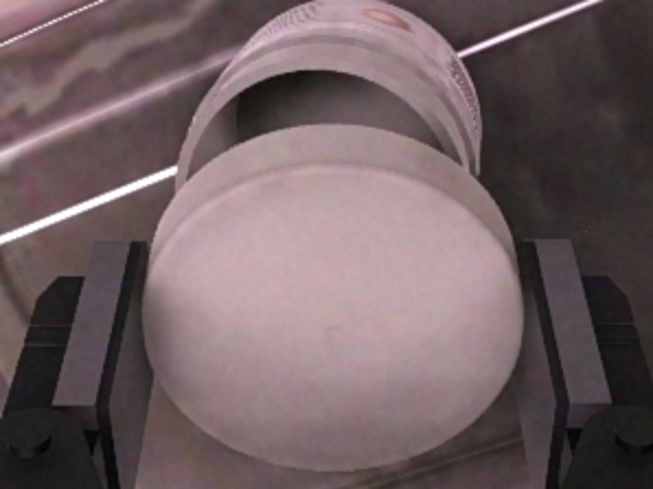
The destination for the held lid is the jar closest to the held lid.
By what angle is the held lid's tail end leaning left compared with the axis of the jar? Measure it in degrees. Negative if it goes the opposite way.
-10
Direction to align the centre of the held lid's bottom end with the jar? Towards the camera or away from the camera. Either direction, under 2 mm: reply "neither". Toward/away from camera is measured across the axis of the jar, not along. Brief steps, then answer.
Leading end at (333, 285), jar at (320, 204)
Gap along the axis ≈ 17.0 mm
Pushed straight on, it lands at (346, 243)
Its miss has a component of 28.4 px away from the camera
Scale that way ≈ 6.01 px/mm
Offset = 28.4 / 6.01 = 4.7 mm
Answer: towards
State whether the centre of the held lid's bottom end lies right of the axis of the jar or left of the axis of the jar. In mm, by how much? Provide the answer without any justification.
right, 5.9 mm
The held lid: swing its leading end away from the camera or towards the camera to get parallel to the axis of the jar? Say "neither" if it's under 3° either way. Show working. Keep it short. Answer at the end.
Leading end at (333, 285)
10 mm back along its center line: (333, 327)
If it were straight, that would be at (325, 312)
The difference has a component of 12.0 px away from the camera
At about 6.55 px/mm, that's 12.0 / 6.55 = 1.8 mm
Its tail end leans asin(1.8 / 10) = 10° that way, so its leading end points towards the camera
Answer: away
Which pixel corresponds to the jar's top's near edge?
(367, 65)
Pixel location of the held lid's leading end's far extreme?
(280, 416)
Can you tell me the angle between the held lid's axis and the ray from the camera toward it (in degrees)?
36°
